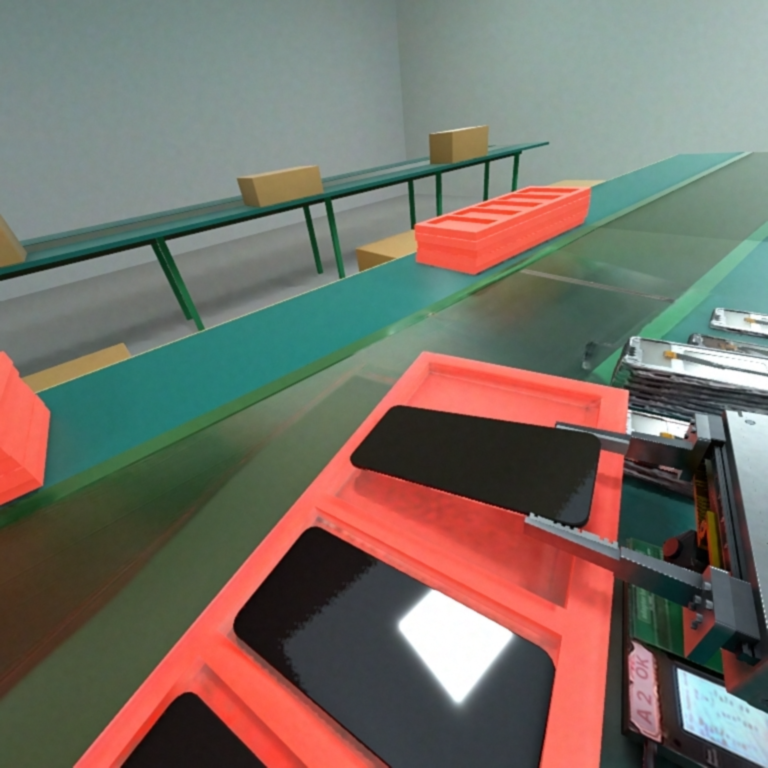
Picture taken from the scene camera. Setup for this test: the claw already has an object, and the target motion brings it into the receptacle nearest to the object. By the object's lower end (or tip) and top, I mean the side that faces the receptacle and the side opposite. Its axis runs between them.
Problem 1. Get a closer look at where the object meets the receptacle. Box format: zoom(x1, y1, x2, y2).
zoom(200, 338, 630, 768)
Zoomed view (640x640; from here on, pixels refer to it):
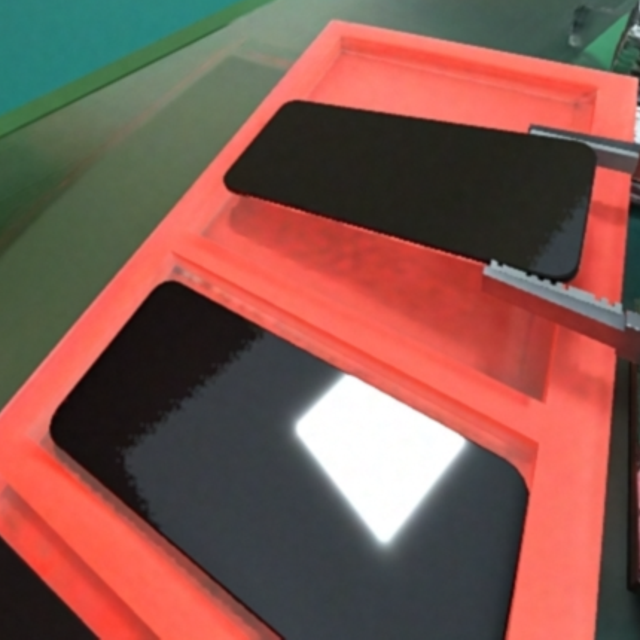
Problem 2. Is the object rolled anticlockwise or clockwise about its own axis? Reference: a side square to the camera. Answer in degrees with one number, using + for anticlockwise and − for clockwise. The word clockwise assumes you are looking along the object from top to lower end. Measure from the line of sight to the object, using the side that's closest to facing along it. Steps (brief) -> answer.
Across its lower end, its midline runs from (257, 145) to (588, 216)
Square to the camera, that would run from (232, 198) to (573, 147)
So it's rolled about 29° clockwise
So: -29
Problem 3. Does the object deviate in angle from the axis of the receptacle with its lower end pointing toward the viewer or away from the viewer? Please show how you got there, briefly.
If it were straight, the object would be seen about 43° from end-on
It's seen about 46° from end-on
Its top leans 46 - 43 = 3° away from the viewer, so its lower end points toward the viewer
So: toward
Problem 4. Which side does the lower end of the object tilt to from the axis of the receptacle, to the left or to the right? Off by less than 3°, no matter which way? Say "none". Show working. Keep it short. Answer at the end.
Lower end at (393, 174)
10 mm back along its center line: (390, 159)
If it were straight, that would be at (393, 160)
The difference has a component of 3.2 px to the left
At about 2.12 px/mm, that's 3.2 / 2.12 = 1.5 mm
Its top leans asin(1.5 / 10) = 9° that way, so its lower end points to the right
So: right
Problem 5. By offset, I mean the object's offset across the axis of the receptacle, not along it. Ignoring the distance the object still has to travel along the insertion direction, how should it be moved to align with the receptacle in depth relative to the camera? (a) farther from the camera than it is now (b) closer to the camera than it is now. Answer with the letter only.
b
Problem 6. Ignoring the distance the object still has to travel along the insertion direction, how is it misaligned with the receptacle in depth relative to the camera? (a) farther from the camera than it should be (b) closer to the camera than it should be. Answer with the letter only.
a
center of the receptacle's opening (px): (372, 225)
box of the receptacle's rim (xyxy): [182, 121, 579, 405]
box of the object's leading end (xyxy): [219, 105, 598, 295]
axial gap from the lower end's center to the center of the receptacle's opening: 20.0 mm
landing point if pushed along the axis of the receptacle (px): (392, 201)
